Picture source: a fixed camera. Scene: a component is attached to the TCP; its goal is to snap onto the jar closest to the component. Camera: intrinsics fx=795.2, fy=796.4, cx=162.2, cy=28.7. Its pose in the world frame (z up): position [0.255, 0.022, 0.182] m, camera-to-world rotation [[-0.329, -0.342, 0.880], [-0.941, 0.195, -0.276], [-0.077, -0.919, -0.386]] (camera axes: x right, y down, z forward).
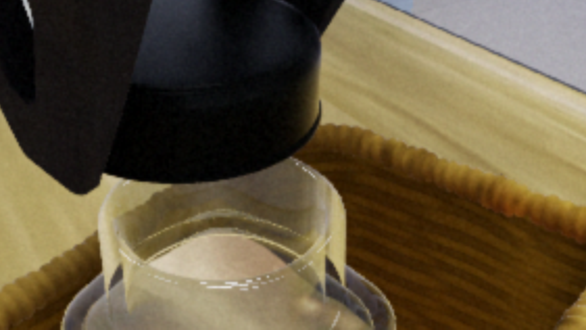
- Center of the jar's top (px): x=218, y=204
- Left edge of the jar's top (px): x=96, y=212
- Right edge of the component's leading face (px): x=319, y=103
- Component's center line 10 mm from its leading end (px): x=180, y=49
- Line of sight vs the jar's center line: 55°
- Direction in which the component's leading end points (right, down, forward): [0.03, 0.92, 0.39]

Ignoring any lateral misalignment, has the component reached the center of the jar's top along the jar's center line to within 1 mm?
No
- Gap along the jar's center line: 0.0120 m
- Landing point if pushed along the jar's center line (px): x=186, y=171

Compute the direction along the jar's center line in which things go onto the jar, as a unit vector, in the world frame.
[0.00, 0.00, -1.00]

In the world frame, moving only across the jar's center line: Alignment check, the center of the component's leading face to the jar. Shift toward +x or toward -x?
-x

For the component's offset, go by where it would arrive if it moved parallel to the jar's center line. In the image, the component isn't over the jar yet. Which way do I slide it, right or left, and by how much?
Right, 4.7 mm

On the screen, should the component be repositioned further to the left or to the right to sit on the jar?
It should be repositioned further to the right.

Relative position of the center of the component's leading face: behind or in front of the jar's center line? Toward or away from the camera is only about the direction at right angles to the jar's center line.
Behind

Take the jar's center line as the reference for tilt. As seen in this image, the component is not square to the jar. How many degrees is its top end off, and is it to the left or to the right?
3 degrees, to the right

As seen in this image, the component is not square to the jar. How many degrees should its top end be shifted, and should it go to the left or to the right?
3 degrees, to the left

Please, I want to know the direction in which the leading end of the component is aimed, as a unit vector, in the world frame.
[0.02, 0.04, -1.00]
